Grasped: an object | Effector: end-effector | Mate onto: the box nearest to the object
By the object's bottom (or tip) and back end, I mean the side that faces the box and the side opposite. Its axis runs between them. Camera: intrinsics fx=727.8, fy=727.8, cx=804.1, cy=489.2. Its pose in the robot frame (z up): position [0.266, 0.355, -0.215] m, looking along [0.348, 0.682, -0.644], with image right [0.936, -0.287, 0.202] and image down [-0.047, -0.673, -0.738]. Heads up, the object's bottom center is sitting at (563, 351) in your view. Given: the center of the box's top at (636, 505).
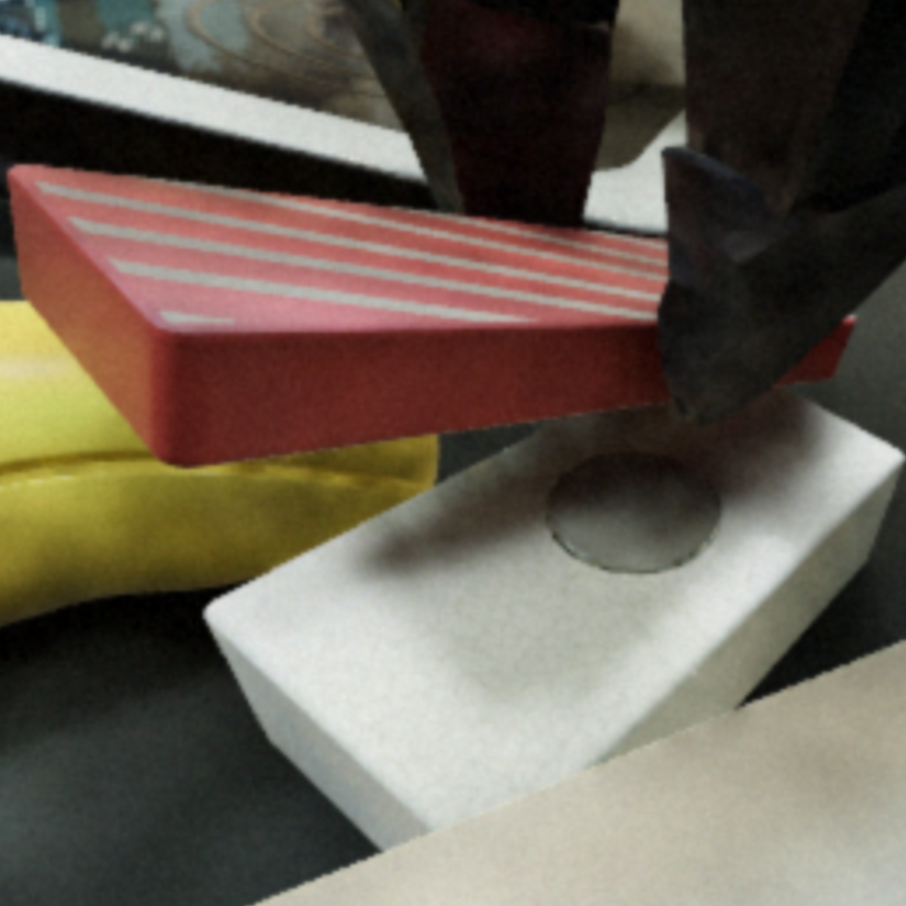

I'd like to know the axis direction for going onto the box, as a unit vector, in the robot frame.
[0.00, 0.00, -1.00]
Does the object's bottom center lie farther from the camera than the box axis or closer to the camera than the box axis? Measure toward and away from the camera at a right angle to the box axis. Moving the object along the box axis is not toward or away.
farther
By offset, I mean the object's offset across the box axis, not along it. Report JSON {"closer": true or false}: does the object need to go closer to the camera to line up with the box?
{"closer": true}
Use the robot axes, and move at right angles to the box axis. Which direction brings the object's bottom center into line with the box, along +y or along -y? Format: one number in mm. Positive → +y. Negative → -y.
-11.1
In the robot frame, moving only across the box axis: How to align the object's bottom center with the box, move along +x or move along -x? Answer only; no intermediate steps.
+x
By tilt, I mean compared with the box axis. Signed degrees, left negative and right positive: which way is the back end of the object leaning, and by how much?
+12°
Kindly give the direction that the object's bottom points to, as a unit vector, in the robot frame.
[-0.22, -0.15, -0.96]
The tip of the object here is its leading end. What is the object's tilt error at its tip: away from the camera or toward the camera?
The tip is off by 10° toward the camera.
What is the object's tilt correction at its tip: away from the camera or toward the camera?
The tip needs 10° away from the camera.
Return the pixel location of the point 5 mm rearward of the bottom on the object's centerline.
(573, 307)
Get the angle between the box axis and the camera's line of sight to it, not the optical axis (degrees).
47
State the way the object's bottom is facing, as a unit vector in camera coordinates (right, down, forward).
[-0.36, 0.83, 0.44]
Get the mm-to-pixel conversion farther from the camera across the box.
6.3
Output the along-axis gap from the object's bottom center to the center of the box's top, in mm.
12.5
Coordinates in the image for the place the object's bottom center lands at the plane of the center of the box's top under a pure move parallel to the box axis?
(564, 443)
